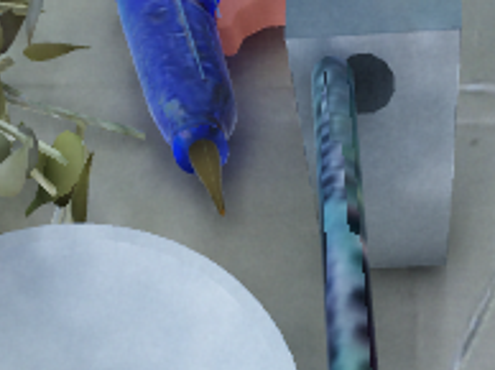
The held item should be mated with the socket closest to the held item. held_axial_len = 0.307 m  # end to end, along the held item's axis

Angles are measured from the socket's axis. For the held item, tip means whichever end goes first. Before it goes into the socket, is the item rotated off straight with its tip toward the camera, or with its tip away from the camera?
It's rotated with its tip away from the camera.
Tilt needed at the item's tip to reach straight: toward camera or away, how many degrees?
Toward, 3°
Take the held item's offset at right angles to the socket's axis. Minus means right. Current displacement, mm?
8 mm
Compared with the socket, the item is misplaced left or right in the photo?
Left
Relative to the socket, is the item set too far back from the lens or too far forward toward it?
Too far forward toward the lens, 2 mm.
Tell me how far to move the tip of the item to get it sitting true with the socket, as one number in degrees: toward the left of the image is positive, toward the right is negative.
-4°
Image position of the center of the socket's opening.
[364, 84]
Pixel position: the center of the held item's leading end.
[332, 78]
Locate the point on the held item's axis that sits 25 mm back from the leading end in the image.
[338, 158]
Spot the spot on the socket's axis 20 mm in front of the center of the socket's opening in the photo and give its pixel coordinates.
[363, 151]
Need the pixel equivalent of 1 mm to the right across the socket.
4.1
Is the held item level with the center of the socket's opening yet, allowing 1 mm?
yes
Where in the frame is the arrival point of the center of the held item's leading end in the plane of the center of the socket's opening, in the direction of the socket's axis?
[332, 75]
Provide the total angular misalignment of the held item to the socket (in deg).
4°
